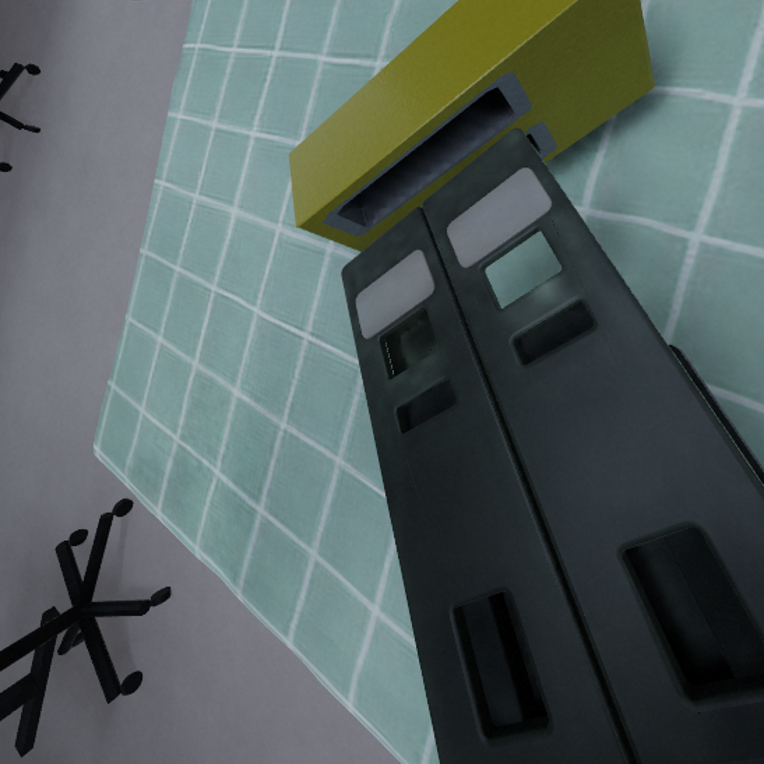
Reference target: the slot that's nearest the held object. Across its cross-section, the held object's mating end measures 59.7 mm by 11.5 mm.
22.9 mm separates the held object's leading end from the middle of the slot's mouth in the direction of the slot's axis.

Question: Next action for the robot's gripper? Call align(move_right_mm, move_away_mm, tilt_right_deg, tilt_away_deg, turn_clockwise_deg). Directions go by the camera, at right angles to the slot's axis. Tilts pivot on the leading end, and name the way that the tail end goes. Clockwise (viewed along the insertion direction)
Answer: align(2.3, 7.4, -1, 0, 3)
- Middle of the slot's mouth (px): (423, 165)
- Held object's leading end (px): (431, 210)
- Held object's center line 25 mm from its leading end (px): (465, 294)
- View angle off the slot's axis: 45 deg
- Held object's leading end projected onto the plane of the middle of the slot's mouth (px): (409, 151)
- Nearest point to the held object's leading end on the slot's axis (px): (445, 223)
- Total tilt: 1 deg
